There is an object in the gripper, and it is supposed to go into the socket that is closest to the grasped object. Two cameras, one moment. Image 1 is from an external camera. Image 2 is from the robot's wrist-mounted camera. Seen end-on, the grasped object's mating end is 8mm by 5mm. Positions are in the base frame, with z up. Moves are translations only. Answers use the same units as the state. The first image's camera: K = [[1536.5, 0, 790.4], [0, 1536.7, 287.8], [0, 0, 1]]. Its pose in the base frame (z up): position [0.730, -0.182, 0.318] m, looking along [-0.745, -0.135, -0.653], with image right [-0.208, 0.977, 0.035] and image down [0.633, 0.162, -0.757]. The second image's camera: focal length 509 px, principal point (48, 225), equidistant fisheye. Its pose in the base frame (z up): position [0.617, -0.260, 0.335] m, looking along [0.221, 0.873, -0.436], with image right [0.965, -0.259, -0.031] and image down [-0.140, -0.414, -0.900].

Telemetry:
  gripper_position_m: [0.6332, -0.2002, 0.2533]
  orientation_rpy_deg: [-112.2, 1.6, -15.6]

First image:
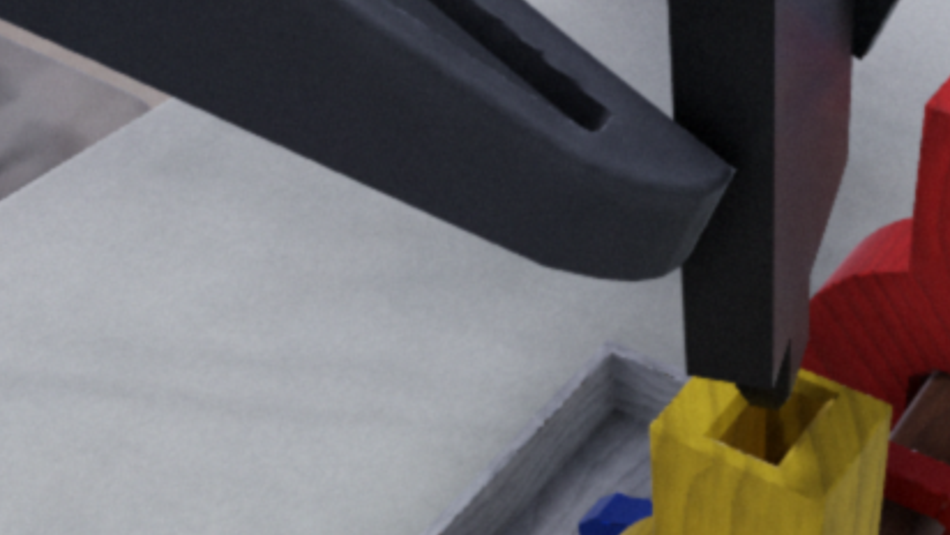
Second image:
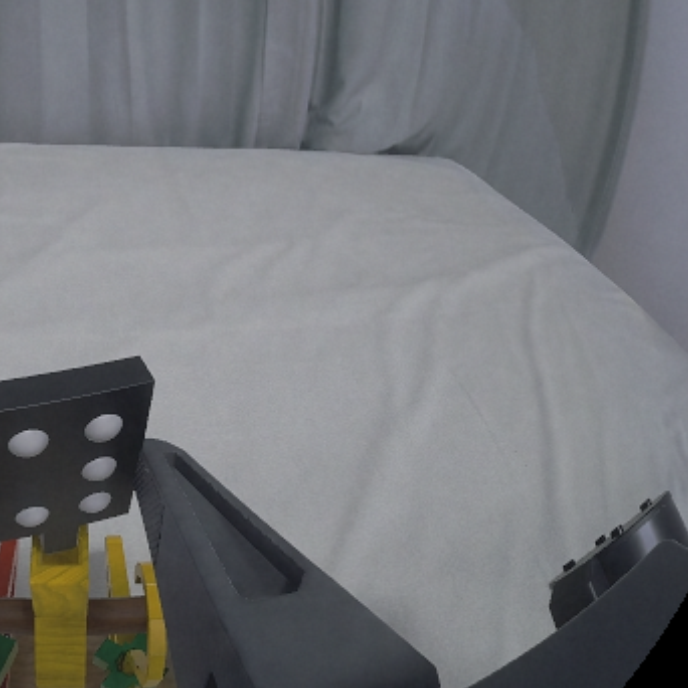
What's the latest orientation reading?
[-112.2, 1.6, -15.6]
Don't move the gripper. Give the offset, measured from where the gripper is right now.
[0.0000, 0.0000, 0.0000]
